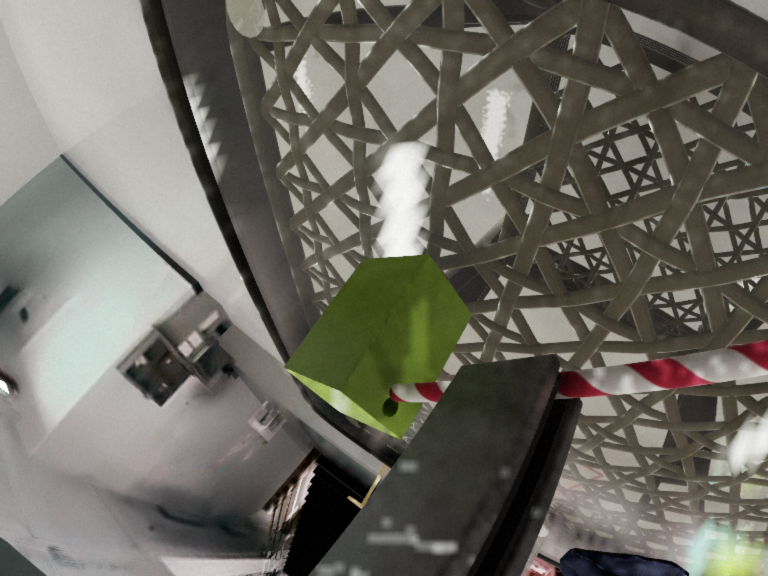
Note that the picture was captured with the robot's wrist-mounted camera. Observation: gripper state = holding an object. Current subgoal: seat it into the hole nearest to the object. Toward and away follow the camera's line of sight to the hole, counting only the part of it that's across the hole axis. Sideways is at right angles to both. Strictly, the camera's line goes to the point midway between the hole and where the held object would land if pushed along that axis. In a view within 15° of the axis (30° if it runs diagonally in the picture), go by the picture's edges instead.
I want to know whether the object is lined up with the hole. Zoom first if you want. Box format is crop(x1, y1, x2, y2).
crop(350, 340, 450, 440)
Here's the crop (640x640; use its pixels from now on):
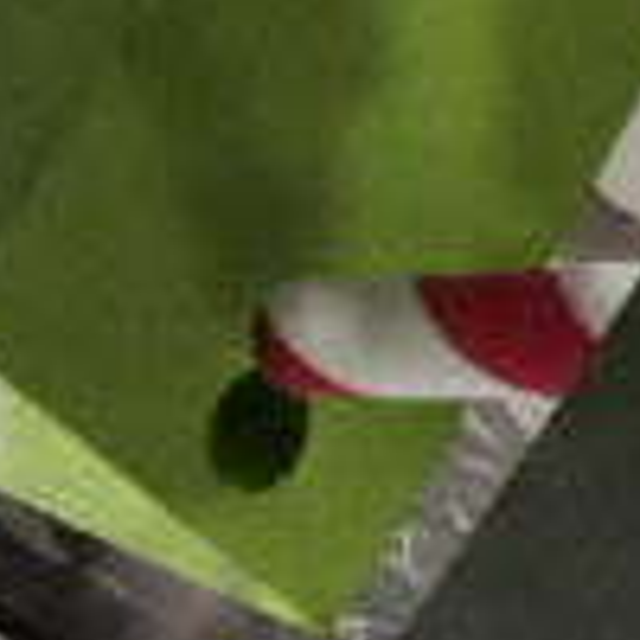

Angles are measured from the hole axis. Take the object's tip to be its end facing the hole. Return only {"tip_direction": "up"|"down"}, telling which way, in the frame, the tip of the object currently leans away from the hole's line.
{"tip_direction": "down"}

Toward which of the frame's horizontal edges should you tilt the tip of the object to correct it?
Toward the top edge

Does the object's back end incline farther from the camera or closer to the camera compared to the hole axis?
closer

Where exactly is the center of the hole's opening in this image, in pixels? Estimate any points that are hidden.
(260, 429)

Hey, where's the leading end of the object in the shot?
(298, 337)

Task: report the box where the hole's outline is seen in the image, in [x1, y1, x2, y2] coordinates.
[208, 365, 309, 492]

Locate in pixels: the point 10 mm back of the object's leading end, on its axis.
(415, 336)

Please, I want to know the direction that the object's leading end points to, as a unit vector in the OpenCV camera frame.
[-0.59, 0.21, 0.78]

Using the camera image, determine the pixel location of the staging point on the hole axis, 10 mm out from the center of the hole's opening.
(381, 473)

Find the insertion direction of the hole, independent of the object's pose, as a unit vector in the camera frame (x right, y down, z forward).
[-0.64, -0.01, 0.77]

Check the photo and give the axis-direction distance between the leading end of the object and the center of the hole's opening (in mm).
1.7

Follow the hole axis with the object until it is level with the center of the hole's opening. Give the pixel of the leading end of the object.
(278, 331)

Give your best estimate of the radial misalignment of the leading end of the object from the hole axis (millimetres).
5.8
